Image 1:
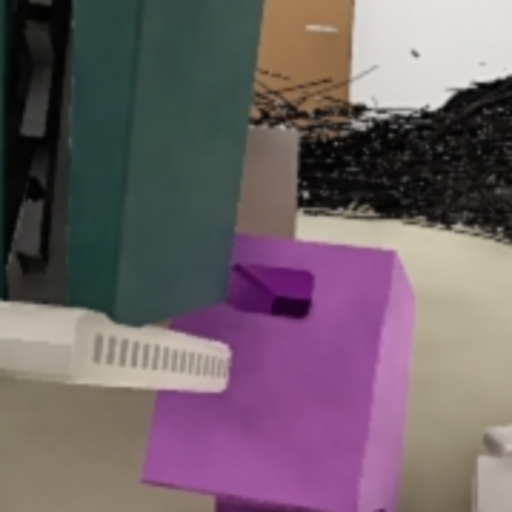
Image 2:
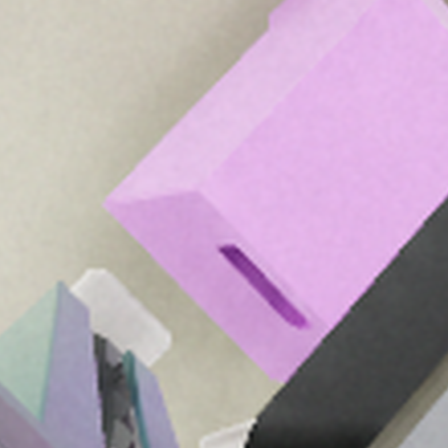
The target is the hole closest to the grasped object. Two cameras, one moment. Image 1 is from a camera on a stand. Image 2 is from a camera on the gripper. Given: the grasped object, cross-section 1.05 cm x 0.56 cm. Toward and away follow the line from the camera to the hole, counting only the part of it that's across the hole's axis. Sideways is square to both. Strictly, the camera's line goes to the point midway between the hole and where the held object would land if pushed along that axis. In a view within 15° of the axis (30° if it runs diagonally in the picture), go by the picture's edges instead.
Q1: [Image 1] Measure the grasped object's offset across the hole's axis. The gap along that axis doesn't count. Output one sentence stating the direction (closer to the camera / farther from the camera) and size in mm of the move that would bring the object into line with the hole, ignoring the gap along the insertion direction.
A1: Move it 1 mm closer to the camera.
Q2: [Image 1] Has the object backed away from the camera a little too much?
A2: Yes
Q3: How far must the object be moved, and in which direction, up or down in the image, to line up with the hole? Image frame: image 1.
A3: 13 mm up
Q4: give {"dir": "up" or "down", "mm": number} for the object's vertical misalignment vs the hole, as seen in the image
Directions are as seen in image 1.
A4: {"dir": "down", "mm": 13}
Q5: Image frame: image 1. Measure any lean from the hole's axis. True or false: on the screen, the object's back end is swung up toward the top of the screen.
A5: False
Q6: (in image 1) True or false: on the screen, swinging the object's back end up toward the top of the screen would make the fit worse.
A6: False
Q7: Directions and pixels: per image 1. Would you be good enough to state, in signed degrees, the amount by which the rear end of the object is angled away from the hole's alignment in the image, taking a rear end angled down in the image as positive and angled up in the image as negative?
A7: +3.8°
